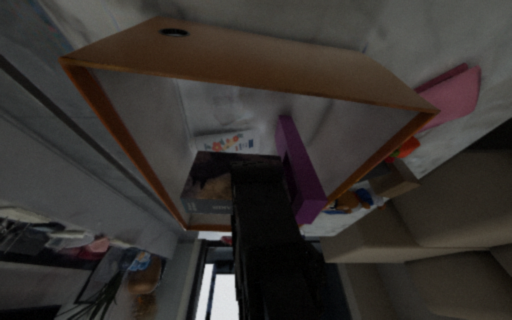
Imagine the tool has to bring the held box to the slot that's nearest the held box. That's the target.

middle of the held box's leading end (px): (282, 182)
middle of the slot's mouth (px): (288, 176)
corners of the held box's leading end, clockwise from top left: (280, 155), (291, 201), (284, 215), (276, 170)
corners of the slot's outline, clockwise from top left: (286, 149), (298, 191), (290, 208), (281, 165)
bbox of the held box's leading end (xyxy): [276, 155, 291, 215]
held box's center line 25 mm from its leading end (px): (257, 181)
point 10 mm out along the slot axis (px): (278, 175)
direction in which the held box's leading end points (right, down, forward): [0.99, 0.06, 0.10]
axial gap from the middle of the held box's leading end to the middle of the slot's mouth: 6.4 mm
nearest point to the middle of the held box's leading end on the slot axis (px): (282, 175)
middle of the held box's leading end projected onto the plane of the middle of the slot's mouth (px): (289, 183)
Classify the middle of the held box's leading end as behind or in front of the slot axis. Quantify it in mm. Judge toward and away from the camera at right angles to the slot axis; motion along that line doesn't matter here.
Unclear from this view: somewhere between 8.0 mm in front and 7.0 mm behind. I'd look again from closer, or from another side.
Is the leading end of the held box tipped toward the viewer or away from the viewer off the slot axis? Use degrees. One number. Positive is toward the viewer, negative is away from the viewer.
-1
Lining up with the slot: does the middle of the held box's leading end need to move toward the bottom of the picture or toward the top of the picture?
up
